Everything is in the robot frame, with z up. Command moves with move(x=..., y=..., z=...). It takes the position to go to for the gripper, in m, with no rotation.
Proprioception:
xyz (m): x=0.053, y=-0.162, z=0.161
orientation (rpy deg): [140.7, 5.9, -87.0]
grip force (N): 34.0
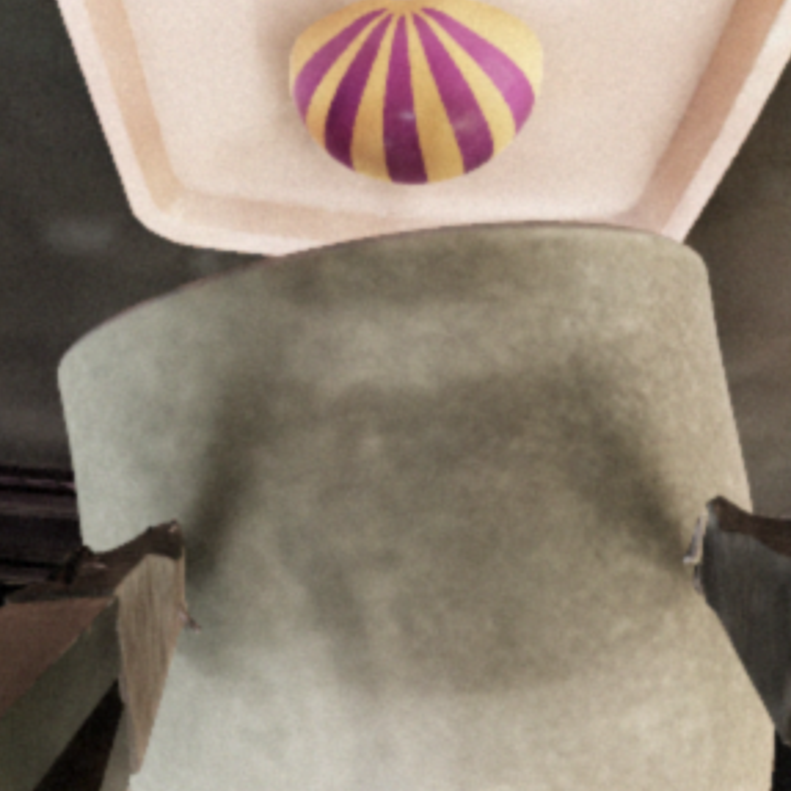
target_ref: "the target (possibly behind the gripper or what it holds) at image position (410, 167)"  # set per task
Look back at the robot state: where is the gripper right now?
x=0.053, y=-0.162, z=0.161
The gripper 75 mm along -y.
move(x=0.053, y=-0.237, z=0.161)
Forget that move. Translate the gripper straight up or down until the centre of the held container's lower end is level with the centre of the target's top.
move(x=0.053, y=-0.162, z=0.122)
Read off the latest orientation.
[140.7, 5.9, -87.0]
